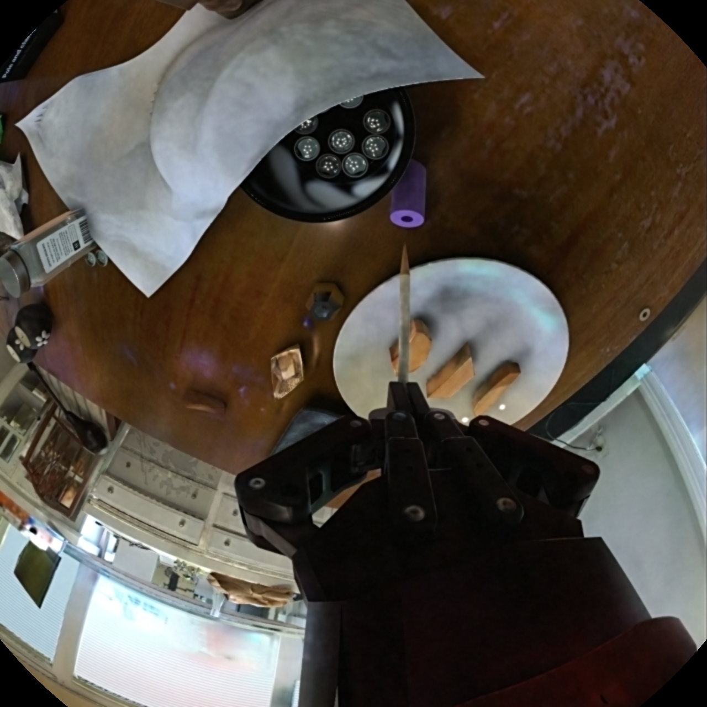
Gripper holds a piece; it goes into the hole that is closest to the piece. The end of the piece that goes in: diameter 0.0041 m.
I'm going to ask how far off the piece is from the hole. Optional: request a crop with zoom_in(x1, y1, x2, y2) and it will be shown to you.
zoom_in(350, 180, 460, 290)
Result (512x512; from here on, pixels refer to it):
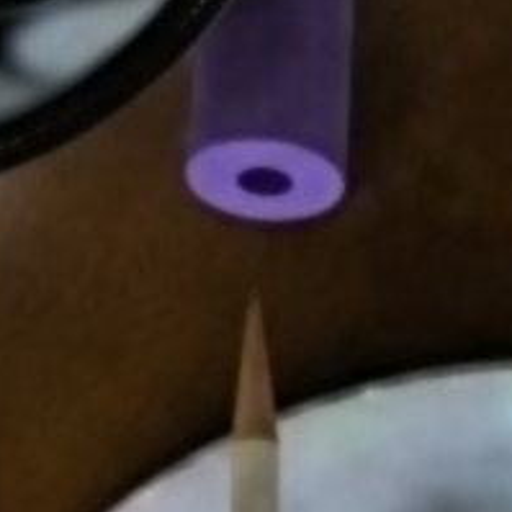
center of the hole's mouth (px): (265, 182)
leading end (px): (253, 288)
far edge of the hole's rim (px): (264, 195)
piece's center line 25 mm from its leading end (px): (254, 479)
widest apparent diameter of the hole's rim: 57 px
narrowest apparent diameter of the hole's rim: 28 px
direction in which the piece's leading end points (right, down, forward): [0.04, -1.00, 0.05]
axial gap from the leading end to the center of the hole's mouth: 16 mm
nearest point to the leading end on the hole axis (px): (256, 292)
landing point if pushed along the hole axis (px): (262, 176)
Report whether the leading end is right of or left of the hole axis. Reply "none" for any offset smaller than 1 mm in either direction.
none
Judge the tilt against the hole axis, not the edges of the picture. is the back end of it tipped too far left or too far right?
right
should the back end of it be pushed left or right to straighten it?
left
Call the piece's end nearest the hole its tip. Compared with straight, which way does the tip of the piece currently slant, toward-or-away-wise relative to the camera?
Toward the camera
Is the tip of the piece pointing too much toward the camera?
Yes
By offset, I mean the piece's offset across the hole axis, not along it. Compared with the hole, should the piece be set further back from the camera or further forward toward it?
Further back
